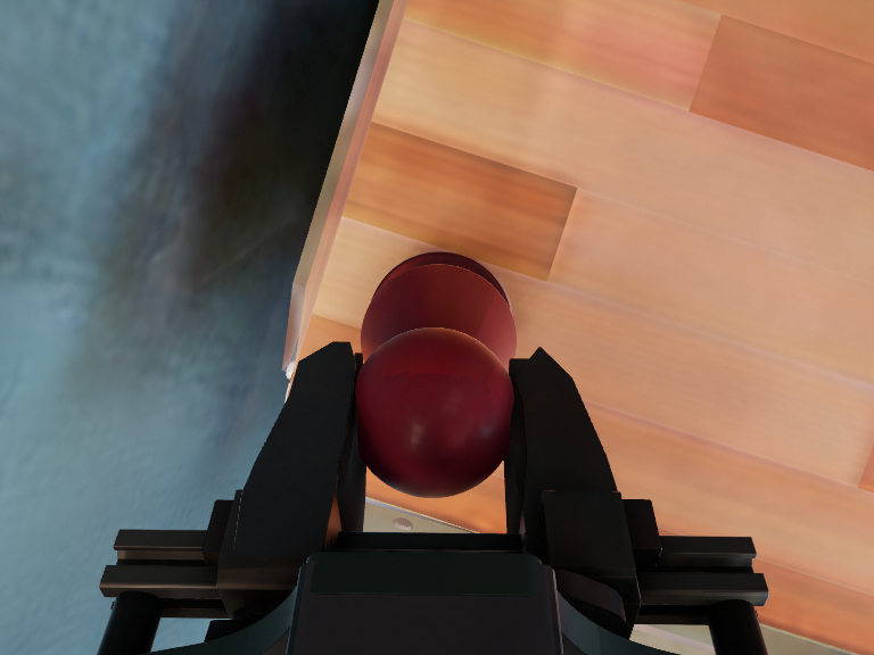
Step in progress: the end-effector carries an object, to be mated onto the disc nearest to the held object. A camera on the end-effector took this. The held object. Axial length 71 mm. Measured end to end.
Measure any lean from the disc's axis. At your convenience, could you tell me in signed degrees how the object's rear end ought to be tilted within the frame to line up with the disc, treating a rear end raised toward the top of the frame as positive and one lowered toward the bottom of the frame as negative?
+9°
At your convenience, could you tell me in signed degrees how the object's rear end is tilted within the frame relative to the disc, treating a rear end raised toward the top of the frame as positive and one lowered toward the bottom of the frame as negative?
-9°
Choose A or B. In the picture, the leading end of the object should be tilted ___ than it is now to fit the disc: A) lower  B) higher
A
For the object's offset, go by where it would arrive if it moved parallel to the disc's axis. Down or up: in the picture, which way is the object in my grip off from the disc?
down
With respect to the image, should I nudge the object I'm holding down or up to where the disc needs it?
up
